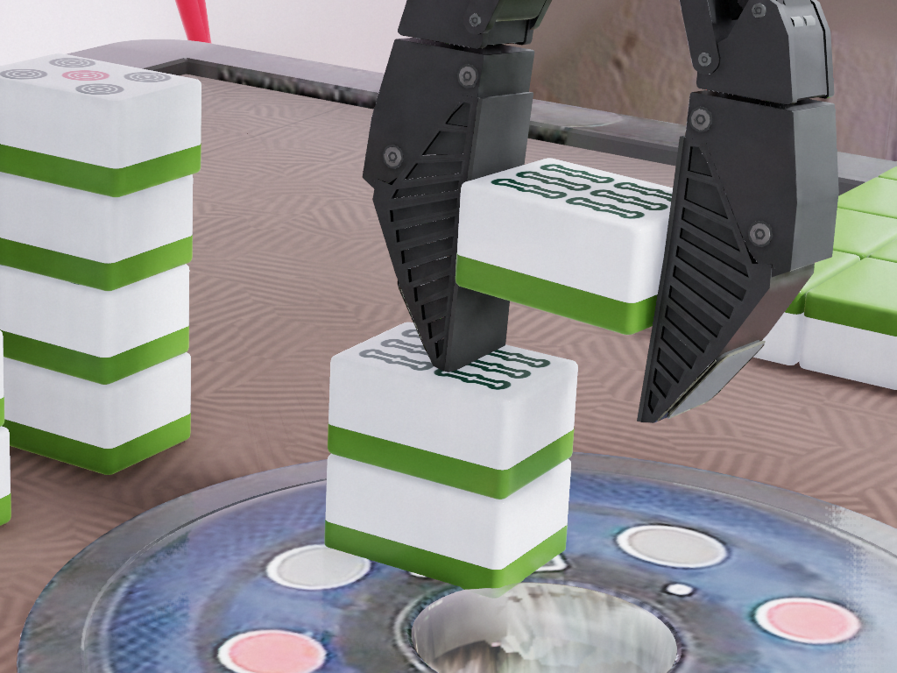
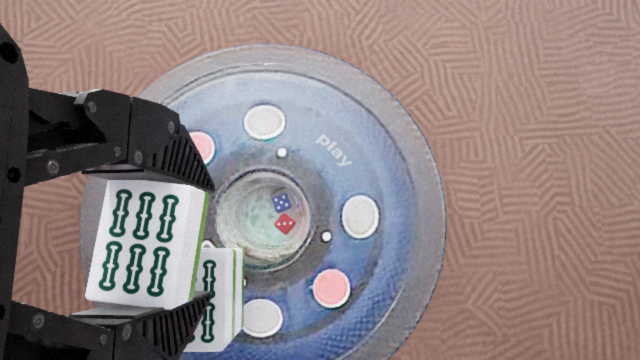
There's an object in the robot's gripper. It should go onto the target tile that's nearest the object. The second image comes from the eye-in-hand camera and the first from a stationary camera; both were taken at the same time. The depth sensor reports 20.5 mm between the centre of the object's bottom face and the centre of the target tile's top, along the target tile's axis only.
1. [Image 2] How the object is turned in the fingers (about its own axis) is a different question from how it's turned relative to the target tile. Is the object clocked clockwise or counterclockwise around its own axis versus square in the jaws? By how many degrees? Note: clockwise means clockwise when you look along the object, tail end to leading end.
Clockwise, 7 deg
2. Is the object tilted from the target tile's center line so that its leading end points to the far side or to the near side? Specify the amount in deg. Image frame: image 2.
0 deg
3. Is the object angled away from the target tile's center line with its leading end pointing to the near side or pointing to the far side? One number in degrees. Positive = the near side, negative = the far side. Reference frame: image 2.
0
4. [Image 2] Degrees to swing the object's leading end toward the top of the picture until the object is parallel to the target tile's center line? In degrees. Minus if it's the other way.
1
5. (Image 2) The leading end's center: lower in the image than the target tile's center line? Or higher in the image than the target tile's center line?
Higher
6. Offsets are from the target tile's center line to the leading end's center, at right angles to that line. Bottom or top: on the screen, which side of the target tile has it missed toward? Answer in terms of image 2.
top
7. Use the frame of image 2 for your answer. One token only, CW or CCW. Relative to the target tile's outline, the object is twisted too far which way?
CW
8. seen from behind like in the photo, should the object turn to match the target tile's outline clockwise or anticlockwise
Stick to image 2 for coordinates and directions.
anticlockwise
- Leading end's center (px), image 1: [582, 294]
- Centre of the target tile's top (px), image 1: [455, 358]
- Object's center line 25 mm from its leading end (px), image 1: [590, 190]
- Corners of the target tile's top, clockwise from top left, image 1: [326, 355], [406, 318], [582, 360], [508, 401]
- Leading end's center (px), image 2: [164, 241]
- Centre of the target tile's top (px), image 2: [189, 300]
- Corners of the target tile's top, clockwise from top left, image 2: [156, 250], [226, 250], [223, 352], [151, 353]
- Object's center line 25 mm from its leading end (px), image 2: [139, 241]
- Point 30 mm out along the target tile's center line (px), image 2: [165, 312]
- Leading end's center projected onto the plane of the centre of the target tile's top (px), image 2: [180, 240]
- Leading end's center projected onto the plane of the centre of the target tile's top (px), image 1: [577, 378]
